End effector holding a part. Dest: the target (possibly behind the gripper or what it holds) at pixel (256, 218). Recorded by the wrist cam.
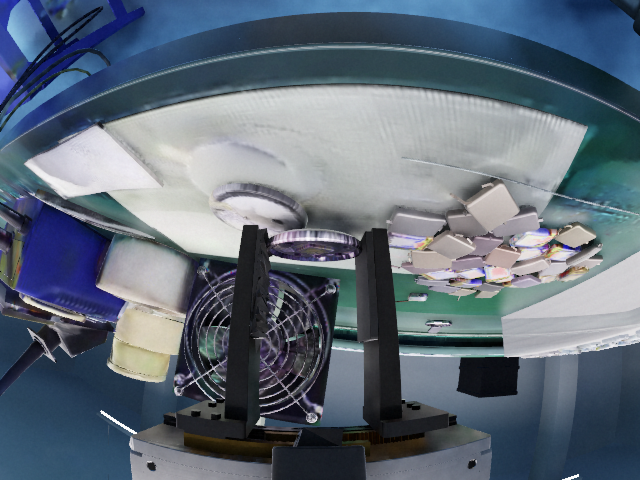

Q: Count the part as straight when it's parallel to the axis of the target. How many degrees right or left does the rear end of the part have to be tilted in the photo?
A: 8° left.
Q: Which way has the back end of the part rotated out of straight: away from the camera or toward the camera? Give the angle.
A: Away from the camera, 6°
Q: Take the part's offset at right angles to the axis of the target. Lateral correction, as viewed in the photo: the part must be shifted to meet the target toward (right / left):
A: Left
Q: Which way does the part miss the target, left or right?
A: right
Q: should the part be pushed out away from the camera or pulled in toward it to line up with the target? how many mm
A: pushed out away from the camera, 7.4 mm
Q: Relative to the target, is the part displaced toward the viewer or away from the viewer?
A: Toward the viewer
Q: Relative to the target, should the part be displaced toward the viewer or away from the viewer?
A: Away from the viewer
